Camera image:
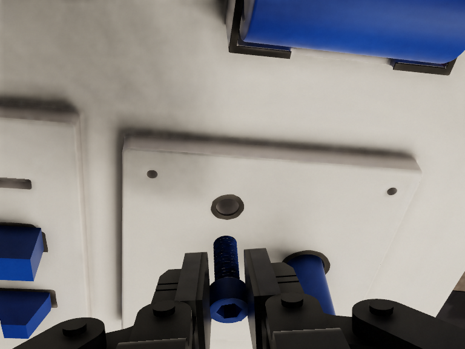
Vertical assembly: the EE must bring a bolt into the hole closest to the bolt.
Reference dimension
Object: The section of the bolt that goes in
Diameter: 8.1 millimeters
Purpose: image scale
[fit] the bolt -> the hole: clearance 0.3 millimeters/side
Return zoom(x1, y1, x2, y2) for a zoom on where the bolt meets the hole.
zoom(140, 160, 320, 340)
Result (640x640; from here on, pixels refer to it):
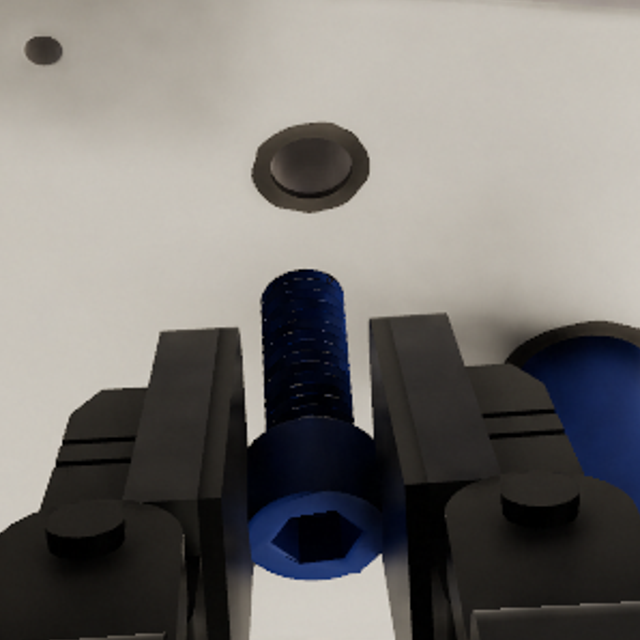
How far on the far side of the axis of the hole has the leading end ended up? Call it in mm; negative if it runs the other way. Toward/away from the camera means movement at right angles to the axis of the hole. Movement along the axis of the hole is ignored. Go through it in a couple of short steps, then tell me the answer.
Leading end at (302, 295), hole at (311, 168)
Gap along the axis ≈ 19.9 mm
Pushed straight in, it lands at (293, 158)
Its miss has a component of 11.2 px nearer to the camera
Scale that way ≈ 6.99 px/mm
Offset = 11.2 / 6.99 = 1.6 mm
Answer: -1.6
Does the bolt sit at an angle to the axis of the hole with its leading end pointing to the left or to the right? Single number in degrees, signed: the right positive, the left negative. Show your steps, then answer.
Leading end at (302, 295)
20 mm back along its center line: (311, 459)
If it were straight, that would be at (312, 459)
The difference has a component of 0.2 px to the left
At about 11.26 px/mm, that's 0.2 / 11.26 = 0.0 mm
Its back end leans asin(0.0 / 20) = 0° that way
Answer: 0
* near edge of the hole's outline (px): (309, 137)
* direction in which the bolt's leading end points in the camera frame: [-0.06, -0.62, 0.78]
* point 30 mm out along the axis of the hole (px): (327, 384)
